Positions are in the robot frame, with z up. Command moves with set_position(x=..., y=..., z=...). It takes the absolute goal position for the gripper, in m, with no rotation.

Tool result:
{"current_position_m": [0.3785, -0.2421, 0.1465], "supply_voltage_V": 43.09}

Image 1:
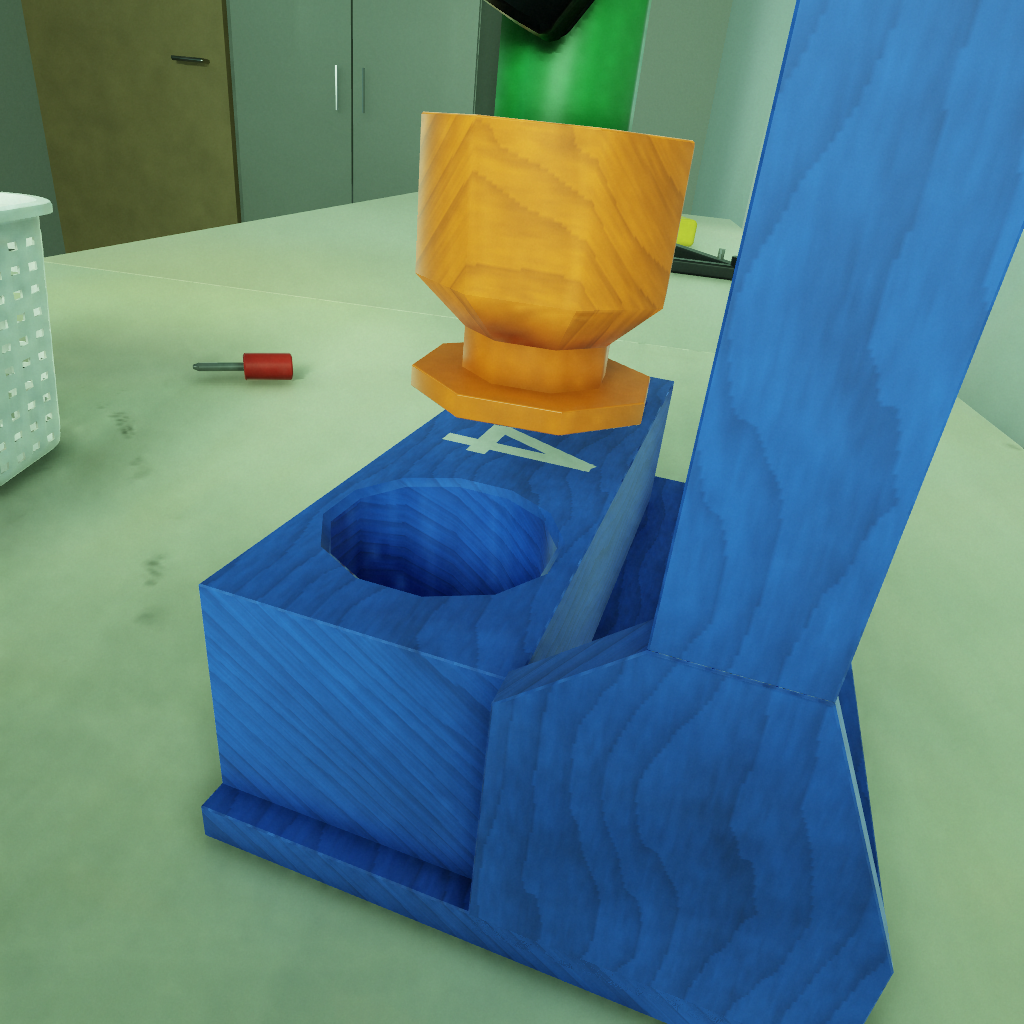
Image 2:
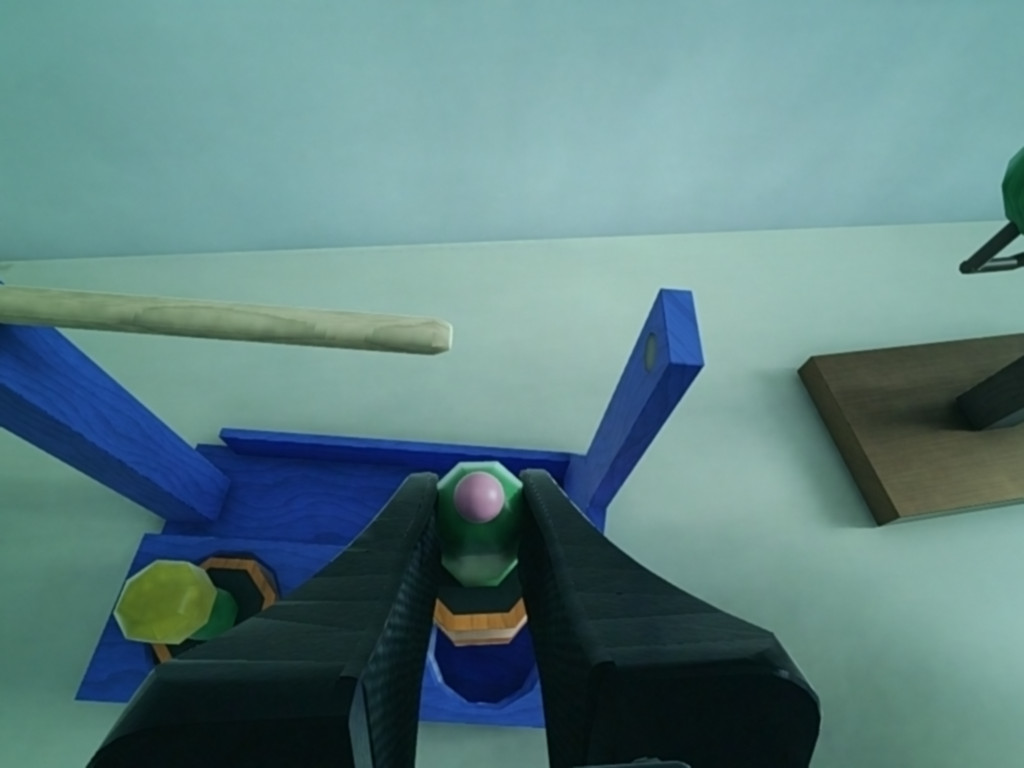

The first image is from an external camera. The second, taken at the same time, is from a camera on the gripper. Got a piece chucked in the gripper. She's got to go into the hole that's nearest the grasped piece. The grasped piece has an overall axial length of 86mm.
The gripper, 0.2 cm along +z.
set_position(x=0.3785, y=-0.2421, z=0.1485)
